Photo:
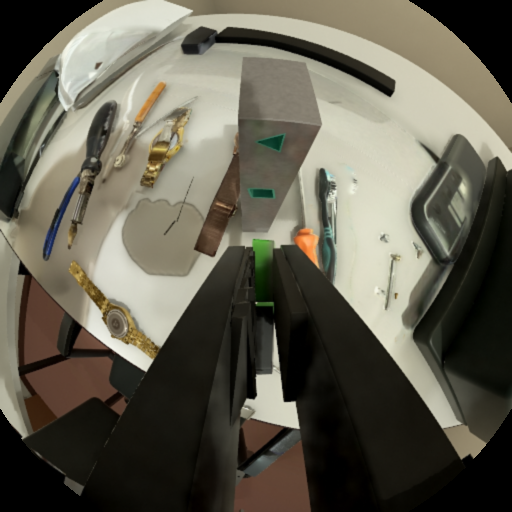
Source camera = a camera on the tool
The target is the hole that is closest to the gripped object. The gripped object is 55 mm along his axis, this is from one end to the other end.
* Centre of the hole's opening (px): (262, 193)
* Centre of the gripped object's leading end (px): (264, 240)
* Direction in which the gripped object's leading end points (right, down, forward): [0.01, -0.98, 0.22]
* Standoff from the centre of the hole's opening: 24 mm
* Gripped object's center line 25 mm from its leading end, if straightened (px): (264, 300)
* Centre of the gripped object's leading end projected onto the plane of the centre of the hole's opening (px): (264, 187)
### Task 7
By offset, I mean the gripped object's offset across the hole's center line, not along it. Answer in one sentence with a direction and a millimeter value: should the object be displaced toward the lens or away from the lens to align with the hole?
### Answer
It should be displaced 7 mm away from the lens.
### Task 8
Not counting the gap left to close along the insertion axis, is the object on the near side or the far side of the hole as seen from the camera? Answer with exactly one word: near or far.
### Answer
near
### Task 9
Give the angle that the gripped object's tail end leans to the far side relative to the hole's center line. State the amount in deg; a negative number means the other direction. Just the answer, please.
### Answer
-7
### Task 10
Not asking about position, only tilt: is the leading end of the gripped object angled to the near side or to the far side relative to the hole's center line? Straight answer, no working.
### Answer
Far side
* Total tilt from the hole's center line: 7°
